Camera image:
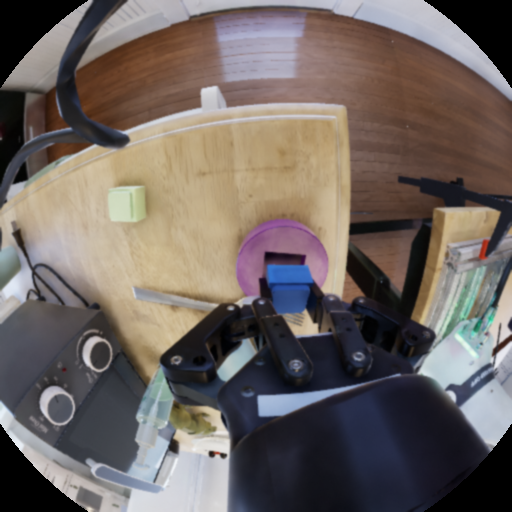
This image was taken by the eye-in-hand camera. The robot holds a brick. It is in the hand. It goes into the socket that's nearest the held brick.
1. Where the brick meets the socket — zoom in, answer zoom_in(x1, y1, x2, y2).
zoom_in(220, 230, 320, 330)
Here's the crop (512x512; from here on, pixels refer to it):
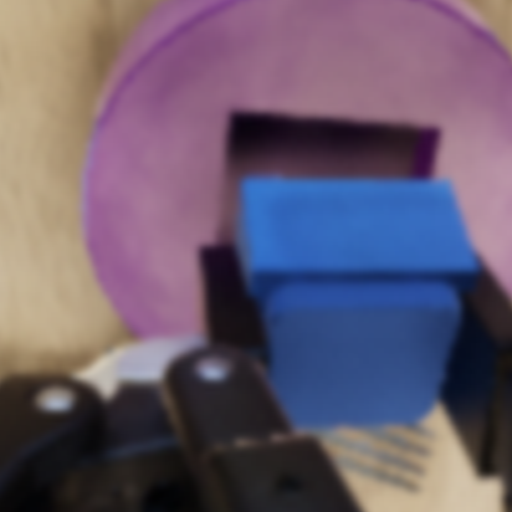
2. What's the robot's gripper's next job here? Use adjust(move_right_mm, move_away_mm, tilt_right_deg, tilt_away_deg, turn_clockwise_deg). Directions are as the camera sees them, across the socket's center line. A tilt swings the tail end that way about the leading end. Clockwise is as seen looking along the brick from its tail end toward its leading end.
adjust(-0.2, 2.3, 1, -14, 2)
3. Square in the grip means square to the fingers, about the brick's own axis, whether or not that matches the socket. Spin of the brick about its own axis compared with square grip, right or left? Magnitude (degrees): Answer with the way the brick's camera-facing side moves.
right, 2°
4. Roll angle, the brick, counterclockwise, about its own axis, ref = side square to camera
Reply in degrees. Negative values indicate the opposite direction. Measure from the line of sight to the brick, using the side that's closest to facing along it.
-16
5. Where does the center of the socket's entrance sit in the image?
(323, 214)
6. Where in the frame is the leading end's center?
(334, 256)
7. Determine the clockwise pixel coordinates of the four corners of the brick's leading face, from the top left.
(241, 177), (451, 178), (412, 323), (225, 326)
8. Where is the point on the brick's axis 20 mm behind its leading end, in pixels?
(352, 352)
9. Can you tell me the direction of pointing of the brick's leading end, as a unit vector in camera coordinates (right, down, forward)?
[-0.04, -0.61, 0.79]
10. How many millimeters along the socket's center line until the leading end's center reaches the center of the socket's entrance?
18.1 mm
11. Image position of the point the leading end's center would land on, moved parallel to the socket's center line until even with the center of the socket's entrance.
(322, 202)
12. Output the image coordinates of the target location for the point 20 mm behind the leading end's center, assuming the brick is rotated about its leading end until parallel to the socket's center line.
(349, 328)
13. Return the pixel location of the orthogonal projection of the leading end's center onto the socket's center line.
(335, 268)
